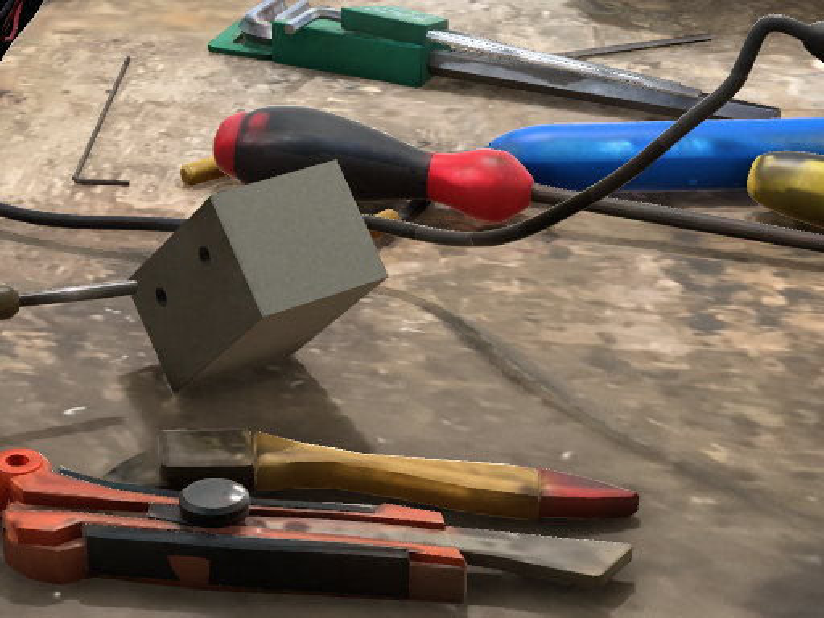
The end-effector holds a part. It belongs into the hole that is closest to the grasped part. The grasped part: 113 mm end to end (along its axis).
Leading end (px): (137, 286)
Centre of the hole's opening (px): (161, 297)
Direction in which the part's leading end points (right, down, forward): [0.91, -0.12, 0.39]
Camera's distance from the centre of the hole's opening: 75.4 cm
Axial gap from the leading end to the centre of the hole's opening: 7.7 mm
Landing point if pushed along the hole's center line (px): (158, 280)
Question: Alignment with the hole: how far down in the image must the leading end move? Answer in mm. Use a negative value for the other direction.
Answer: 5.2
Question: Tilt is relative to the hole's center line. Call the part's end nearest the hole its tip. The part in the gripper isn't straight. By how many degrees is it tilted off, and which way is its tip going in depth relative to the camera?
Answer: 10°, tip toward the camera
